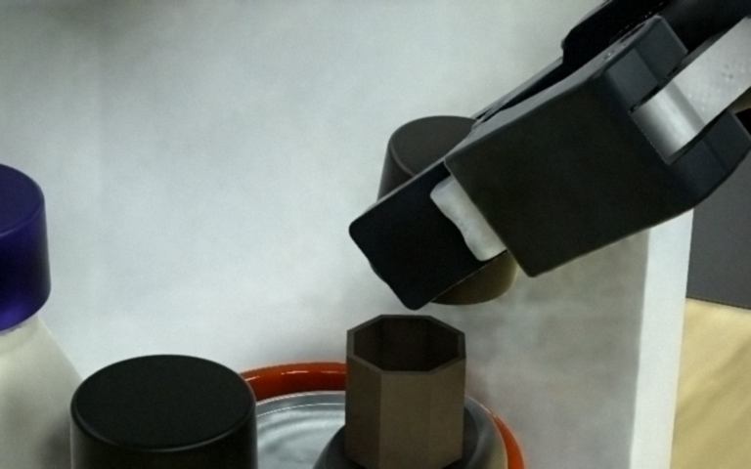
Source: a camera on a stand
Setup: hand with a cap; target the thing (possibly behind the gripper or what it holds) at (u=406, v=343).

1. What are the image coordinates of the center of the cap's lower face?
(441, 264)

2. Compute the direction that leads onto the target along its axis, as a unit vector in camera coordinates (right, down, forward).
[-0.02, 0.88, 0.47]

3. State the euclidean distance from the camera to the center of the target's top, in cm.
51.7 cm

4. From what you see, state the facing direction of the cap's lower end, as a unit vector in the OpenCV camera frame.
[-0.13, 0.84, 0.52]

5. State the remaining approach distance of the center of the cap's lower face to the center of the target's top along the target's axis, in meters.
0.011 m

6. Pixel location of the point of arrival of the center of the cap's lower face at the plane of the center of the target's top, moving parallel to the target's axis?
(439, 312)

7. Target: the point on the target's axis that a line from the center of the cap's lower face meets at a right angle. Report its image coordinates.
(407, 294)

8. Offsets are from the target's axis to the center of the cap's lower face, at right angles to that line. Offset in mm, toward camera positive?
-13 mm

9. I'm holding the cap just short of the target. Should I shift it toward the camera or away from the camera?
I should shift it toward the camera.

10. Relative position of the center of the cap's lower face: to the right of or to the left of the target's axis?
right

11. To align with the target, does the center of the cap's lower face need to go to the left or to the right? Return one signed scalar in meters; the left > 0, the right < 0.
0.007

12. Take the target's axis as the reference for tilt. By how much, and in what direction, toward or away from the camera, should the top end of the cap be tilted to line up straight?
4° away from the camera

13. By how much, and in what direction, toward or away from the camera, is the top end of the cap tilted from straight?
4° toward the camera
